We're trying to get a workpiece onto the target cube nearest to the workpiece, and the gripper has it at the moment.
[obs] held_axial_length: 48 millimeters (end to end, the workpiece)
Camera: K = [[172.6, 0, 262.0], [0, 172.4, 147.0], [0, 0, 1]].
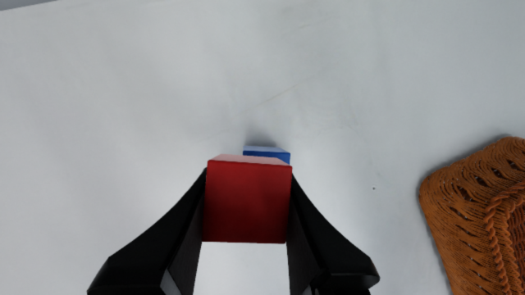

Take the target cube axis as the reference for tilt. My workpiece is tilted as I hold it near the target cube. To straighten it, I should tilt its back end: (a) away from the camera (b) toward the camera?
a
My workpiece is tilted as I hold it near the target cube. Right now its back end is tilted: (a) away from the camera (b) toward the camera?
b
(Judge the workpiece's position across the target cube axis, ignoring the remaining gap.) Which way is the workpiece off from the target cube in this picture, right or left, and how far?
Left, 18.1 mm
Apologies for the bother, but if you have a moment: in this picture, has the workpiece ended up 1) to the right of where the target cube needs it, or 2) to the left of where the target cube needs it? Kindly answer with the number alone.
2
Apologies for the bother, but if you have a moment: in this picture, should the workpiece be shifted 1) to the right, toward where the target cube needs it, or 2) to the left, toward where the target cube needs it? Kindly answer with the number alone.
1
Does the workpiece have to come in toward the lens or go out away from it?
out
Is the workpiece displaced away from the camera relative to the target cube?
No
